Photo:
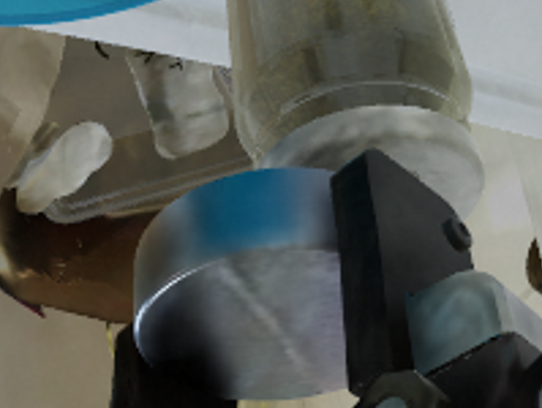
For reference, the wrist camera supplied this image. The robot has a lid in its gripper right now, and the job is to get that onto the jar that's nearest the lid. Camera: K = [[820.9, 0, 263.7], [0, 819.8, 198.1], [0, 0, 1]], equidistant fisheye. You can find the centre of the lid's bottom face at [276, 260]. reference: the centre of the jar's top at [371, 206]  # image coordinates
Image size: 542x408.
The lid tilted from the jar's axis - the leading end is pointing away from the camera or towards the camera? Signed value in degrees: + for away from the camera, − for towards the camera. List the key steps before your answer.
Leading end at [276, 260]
10 mm back along its center line: [282, 313]
If it were straight, that would be at [282, 317]
The difference has a component of 3.3 px towards the camera
At about 2.86 px/mm, that's 3.3 / 2.86 = 1.2 mm
Its tail end leans asin(1.2 / 10) = 7° that way, so its leading end points away from the camera
Answer: 7
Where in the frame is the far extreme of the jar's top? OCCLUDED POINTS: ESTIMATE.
[374, 262]
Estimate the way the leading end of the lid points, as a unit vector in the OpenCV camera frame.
[-0.08, -0.76, 0.65]
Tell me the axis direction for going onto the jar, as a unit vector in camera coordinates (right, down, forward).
[-0.08, -0.83, 0.56]
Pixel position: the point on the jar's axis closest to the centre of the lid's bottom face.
[379, 247]
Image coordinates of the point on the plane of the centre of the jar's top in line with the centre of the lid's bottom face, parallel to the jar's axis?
[272, 218]
